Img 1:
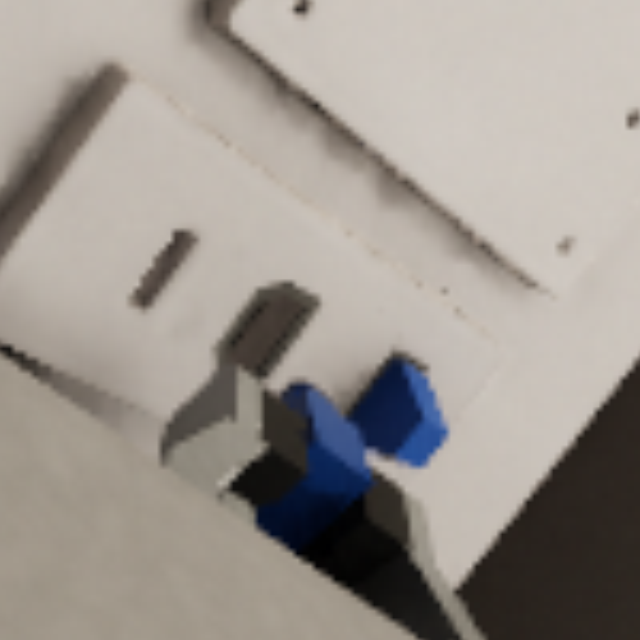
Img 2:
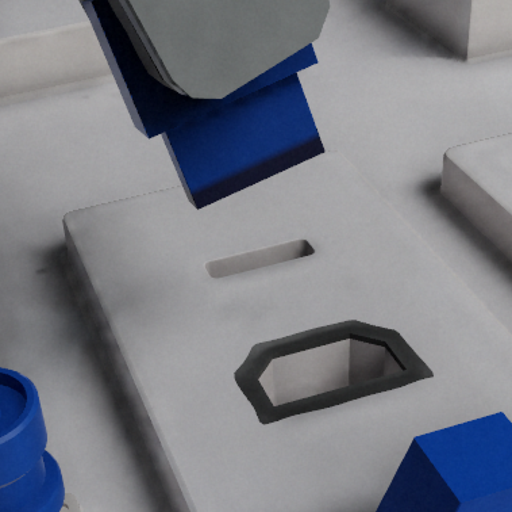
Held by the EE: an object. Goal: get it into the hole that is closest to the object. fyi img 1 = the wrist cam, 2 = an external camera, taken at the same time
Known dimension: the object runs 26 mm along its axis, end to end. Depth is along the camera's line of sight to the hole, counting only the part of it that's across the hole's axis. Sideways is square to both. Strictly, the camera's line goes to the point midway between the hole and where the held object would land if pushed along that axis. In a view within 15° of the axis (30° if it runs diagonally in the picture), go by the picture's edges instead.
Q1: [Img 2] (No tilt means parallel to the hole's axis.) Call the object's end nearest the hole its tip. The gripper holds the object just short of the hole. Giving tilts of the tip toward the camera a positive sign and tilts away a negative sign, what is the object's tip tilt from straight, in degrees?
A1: +15°
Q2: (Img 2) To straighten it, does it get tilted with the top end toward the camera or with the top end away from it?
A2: Top toward
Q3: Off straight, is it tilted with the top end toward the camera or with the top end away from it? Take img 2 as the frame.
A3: Top away
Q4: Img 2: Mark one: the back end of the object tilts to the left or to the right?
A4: left
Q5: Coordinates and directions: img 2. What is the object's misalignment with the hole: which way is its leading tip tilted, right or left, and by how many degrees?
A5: Right, 19 degrees
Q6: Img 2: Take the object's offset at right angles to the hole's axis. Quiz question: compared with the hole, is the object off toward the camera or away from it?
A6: Away from it
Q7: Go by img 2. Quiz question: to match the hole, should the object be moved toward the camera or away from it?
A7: Toward it
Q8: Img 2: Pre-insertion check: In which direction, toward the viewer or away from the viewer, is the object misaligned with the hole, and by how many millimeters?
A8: Away from the viewer, 4.2 mm
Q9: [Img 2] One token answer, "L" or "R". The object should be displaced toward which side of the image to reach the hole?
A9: R
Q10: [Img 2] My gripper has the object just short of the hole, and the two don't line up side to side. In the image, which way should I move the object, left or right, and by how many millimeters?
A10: Right, 8.5 mm
